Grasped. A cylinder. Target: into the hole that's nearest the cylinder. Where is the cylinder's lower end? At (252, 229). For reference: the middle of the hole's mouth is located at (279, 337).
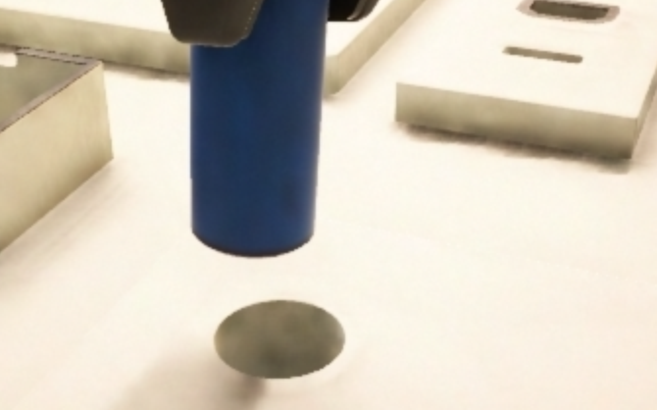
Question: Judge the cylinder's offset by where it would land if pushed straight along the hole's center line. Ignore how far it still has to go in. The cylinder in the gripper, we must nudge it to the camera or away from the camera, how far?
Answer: To the camera, 4 mm.

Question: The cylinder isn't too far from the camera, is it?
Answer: Yes, it is.

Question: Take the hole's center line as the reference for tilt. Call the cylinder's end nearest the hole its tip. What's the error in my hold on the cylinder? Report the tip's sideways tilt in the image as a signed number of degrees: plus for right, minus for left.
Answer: -4°

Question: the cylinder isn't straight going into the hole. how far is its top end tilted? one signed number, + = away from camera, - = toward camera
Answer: +3°

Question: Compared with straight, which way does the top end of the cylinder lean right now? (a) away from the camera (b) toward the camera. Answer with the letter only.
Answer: a
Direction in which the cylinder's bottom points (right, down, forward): [-0.05, 0.86, 0.50]
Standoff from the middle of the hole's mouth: 14 mm
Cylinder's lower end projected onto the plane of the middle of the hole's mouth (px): (257, 320)
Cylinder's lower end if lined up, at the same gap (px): (276, 245)
